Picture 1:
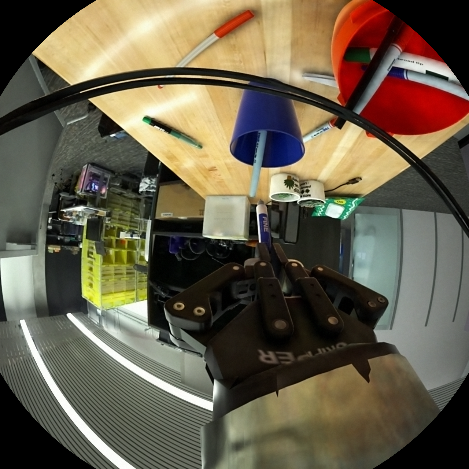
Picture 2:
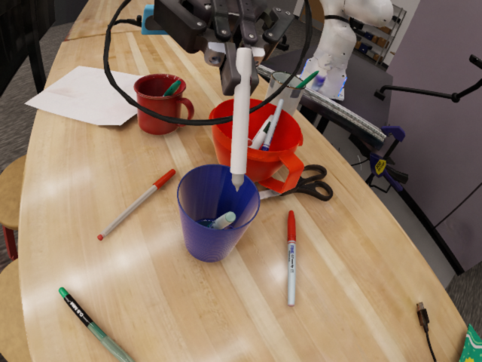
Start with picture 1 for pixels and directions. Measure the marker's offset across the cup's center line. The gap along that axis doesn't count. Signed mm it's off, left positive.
6.2 mm
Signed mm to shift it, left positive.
-6.2 mm
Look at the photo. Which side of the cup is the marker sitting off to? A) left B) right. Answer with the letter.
A
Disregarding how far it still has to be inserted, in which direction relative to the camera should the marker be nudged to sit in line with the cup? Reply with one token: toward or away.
toward
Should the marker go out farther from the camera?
No
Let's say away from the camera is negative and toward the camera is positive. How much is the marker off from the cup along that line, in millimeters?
-32.4 mm
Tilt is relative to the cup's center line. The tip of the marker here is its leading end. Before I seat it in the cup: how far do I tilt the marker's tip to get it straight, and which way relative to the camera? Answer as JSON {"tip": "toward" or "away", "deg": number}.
{"tip": "toward", "deg": 32}
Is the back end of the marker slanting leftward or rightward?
It slants rightward.
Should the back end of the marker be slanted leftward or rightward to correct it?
It should be slanted leftward.
